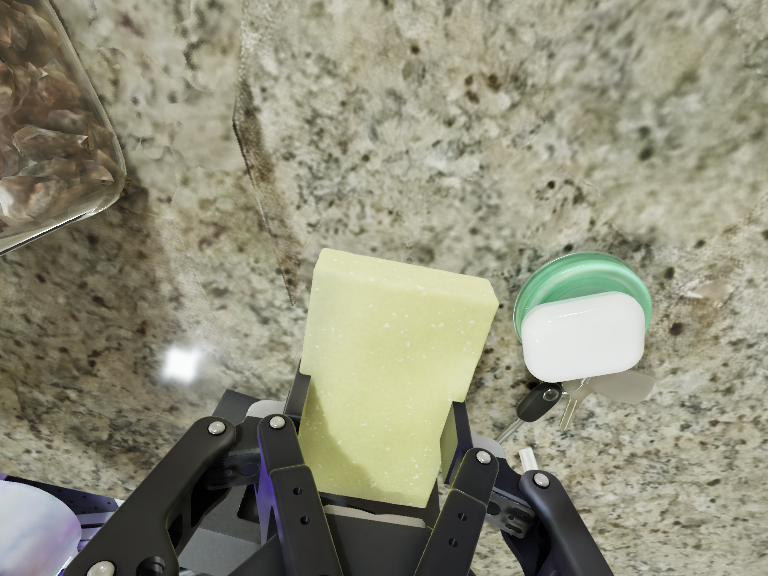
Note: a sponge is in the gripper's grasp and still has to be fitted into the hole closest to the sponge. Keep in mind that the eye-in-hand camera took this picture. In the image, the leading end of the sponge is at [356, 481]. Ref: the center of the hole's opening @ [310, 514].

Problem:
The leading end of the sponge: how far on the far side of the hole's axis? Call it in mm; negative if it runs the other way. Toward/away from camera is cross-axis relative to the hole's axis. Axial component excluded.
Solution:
0.0
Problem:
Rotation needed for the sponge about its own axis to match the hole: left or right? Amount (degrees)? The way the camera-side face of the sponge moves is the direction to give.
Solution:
1 degree left
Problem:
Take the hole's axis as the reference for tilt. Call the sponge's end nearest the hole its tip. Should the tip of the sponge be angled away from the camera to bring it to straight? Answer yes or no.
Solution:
no
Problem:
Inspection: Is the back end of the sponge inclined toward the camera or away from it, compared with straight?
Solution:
The back end is inclined 3° toward the camera.
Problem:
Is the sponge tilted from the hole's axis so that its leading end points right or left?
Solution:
Right
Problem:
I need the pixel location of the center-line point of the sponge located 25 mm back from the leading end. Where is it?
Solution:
[365, 444]
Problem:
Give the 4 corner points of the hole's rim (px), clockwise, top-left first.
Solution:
[250, 476], [376, 512], [373, 556], [235, 517]
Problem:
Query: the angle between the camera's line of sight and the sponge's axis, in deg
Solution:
40
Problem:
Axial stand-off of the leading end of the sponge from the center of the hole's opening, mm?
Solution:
36.9 mm
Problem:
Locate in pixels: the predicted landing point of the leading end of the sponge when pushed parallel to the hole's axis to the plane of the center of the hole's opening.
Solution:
[333, 527]
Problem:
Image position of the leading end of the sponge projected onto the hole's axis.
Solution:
[332, 468]
